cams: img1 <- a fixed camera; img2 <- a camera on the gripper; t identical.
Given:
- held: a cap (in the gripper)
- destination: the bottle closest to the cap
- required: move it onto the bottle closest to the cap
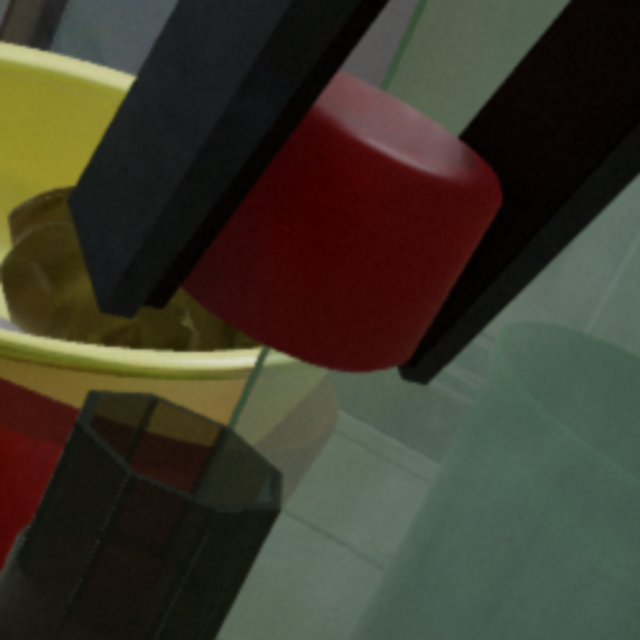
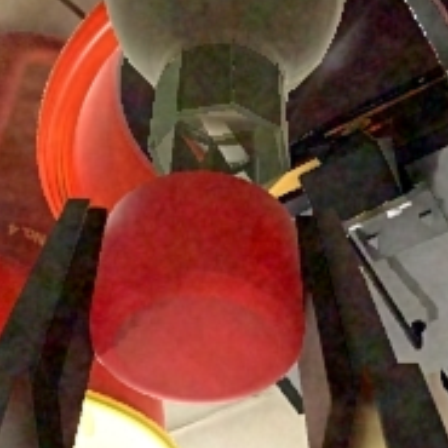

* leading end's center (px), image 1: (274, 299)
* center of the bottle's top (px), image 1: (184, 447)
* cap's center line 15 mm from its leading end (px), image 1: (339, 178)
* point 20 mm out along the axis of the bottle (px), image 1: (258, 291)
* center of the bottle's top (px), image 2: (219, 158)
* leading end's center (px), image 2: (201, 239)
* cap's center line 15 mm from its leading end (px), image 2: (198, 308)
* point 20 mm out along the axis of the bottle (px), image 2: (217, 240)
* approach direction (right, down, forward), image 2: [0.05, -0.78, 0.63]
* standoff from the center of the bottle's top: 19.5 mm
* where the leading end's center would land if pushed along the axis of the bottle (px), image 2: (204, 159)
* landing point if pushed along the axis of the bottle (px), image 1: (202, 449)
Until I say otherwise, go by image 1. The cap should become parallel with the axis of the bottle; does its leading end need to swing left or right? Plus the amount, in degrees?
2° right
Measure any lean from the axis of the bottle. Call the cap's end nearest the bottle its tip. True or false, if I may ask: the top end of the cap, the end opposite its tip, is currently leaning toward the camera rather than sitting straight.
True
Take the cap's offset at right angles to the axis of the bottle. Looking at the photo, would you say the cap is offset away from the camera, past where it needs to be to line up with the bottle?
Yes
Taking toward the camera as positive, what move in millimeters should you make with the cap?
1.9 mm
